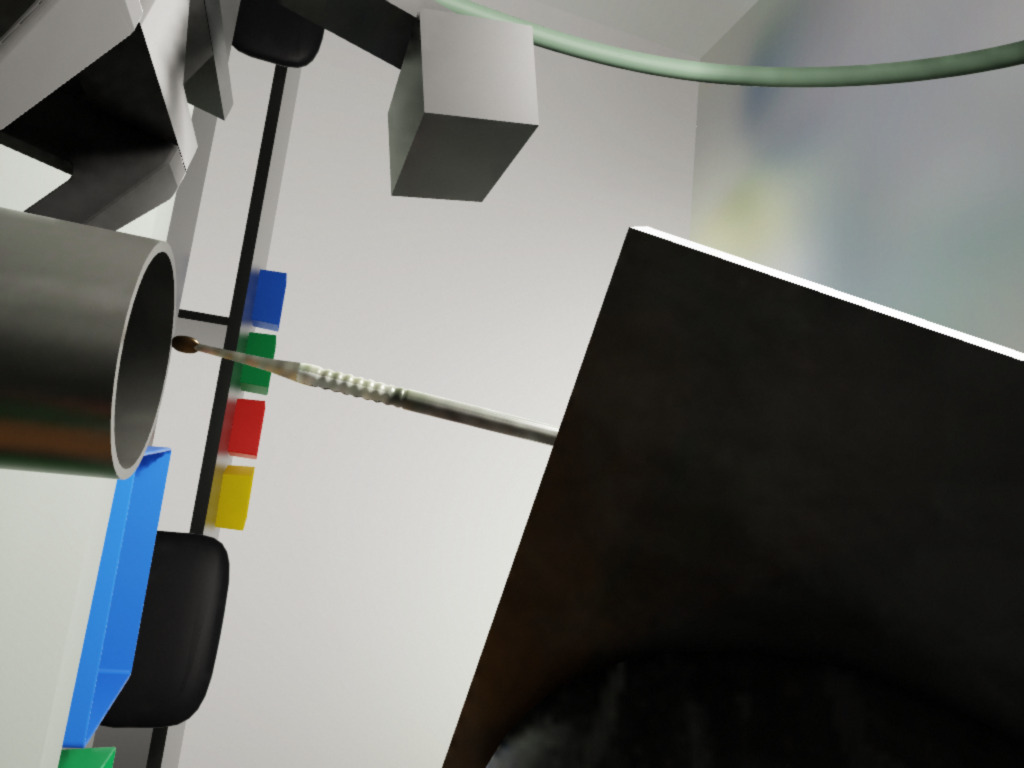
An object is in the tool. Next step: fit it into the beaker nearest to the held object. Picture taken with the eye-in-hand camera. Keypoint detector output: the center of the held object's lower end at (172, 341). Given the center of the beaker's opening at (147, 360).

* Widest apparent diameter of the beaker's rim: 219 px
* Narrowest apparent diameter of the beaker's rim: 48 px
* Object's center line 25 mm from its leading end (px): (302, 373)
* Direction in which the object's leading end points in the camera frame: [-0.96, -0.25, -0.12]
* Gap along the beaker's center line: 4.0 mm
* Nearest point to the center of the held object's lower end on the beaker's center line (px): (170, 363)
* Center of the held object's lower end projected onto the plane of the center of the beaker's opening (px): (149, 337)
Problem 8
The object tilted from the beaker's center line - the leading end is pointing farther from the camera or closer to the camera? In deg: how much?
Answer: 10° farther
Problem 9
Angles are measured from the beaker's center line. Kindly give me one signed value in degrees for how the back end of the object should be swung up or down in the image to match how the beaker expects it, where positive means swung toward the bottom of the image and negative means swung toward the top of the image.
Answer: -6°
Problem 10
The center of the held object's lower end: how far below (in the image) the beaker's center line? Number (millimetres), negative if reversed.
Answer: -4.3
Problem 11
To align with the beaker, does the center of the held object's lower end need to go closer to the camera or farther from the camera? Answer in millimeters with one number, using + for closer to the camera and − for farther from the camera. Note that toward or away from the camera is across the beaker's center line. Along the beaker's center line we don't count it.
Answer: -2.0
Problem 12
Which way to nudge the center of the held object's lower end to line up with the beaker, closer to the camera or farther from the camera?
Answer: Farther
